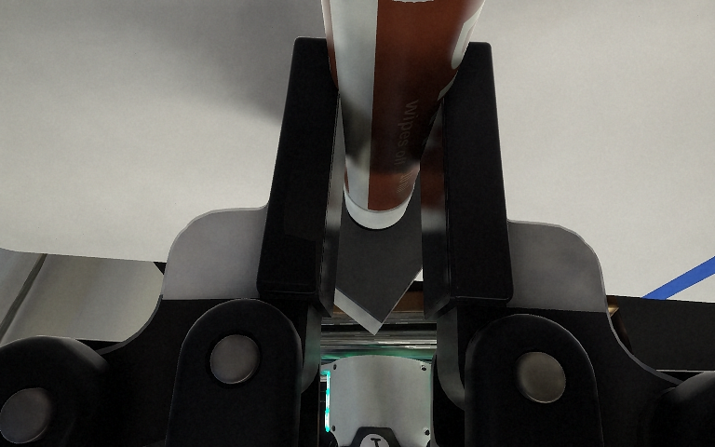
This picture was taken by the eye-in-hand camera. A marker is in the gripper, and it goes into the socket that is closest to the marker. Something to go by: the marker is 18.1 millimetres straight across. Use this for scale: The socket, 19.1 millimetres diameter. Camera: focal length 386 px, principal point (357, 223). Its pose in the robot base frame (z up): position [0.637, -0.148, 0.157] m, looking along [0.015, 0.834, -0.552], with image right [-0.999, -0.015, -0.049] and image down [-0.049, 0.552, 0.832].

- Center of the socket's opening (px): (375, 203)
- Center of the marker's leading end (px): (376, 199)
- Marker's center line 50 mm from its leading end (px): (387, 109)
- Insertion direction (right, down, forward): [0.00, 0.34, 0.94]
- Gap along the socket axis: 1.17 cm
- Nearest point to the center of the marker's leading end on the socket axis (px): (376, 188)
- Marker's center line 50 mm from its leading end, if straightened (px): (389, 82)

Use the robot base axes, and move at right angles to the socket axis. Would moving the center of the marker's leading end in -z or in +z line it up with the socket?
-z

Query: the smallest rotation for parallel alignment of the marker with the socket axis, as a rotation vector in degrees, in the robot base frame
[6, 0, 0]

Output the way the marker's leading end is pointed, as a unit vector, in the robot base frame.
[-0.01, 0.94, -0.34]

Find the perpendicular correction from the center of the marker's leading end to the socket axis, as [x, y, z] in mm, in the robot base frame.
[0.0, -0.8, -3.5]

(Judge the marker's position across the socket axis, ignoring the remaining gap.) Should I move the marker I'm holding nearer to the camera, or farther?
I should move it farther.

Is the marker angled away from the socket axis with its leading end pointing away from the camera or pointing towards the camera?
Away

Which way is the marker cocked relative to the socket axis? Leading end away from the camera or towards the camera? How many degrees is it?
Away, 6 degrees
